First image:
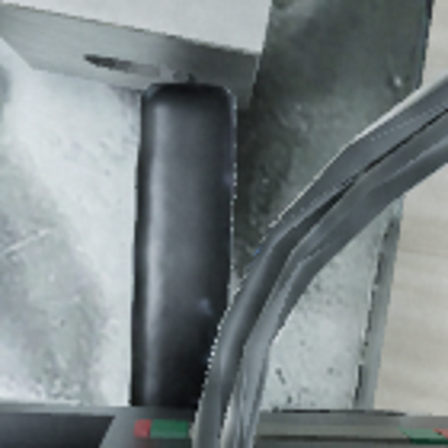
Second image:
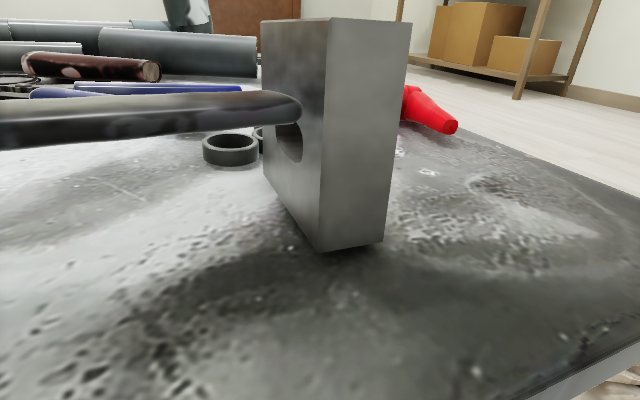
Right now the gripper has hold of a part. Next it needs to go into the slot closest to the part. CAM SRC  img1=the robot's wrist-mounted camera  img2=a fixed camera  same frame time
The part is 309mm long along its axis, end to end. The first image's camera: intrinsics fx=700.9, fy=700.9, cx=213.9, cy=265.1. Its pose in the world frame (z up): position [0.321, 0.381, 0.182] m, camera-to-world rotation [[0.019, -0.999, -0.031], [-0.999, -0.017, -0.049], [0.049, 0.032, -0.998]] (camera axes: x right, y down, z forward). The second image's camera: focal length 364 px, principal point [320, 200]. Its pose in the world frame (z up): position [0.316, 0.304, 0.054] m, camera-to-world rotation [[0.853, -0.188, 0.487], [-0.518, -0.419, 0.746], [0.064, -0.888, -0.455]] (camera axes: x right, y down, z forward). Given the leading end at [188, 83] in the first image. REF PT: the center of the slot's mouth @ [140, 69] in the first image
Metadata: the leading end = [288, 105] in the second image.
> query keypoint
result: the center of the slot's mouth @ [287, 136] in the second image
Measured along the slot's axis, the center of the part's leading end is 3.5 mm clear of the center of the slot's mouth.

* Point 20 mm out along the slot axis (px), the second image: [212, 140]
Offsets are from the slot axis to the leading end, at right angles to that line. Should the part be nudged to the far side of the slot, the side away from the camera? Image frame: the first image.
Yes
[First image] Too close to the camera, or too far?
Too close.
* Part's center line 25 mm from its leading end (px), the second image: [175, 112]
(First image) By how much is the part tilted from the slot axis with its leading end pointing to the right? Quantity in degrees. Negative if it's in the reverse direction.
-9
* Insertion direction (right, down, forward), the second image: [0.93, -0.11, 0.35]
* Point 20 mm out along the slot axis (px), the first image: [123, 157]
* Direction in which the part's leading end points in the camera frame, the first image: [0.04, -1.00, -0.03]
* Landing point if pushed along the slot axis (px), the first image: [191, 67]
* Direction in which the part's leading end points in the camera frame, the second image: [0.86, -0.18, 0.47]
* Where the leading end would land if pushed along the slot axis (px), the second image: [302, 104]
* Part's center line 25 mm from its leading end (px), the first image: [184, 203]
